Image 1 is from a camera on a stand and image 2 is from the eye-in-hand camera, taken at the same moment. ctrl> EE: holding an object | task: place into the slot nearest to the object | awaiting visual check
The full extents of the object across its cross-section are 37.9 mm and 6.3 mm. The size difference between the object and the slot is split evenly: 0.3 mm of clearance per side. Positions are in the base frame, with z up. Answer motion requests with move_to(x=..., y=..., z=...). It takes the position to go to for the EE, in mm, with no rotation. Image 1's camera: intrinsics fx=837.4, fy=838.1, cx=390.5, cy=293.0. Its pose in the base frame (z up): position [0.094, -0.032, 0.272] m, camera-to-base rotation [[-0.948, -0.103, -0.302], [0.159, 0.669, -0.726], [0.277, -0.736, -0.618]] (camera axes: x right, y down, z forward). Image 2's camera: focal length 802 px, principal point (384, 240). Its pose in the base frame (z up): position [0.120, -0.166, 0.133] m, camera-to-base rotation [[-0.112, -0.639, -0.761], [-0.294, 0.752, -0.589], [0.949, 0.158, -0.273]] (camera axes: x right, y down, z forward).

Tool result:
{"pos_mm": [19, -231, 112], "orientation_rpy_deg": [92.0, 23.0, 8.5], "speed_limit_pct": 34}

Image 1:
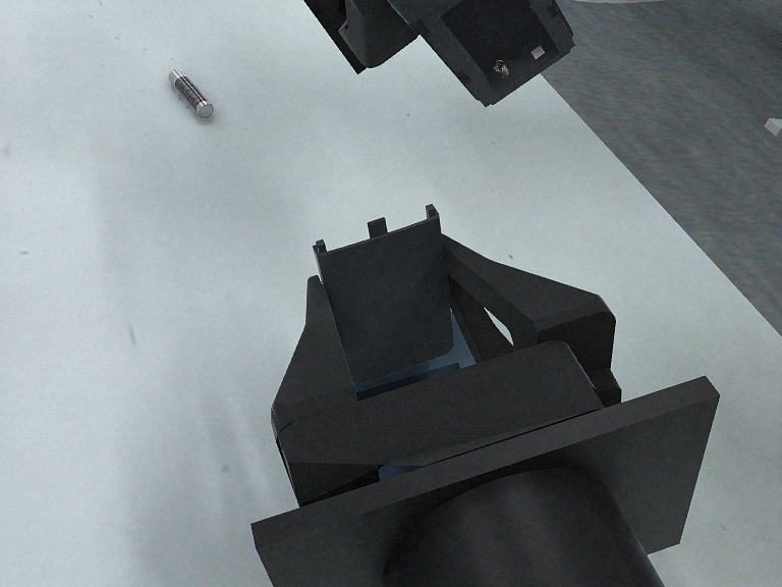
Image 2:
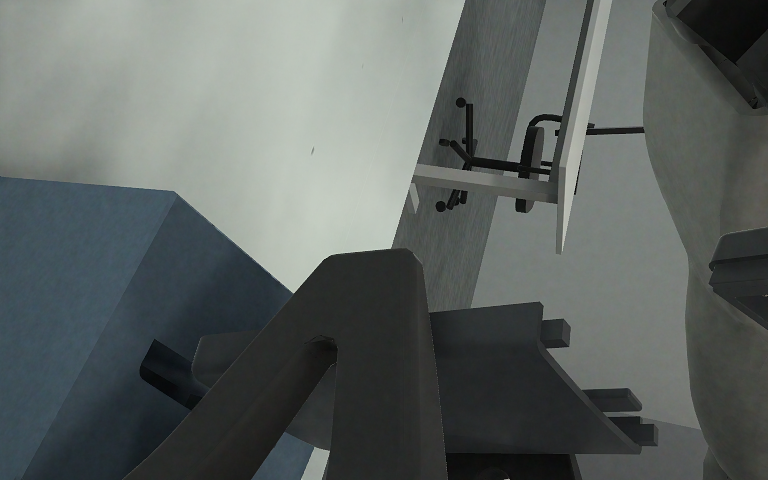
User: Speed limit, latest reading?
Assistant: 34%

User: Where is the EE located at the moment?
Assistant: [19, -231, 112]

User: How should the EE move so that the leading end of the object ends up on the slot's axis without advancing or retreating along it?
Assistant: move_to(x=16, y=-230, z=113)
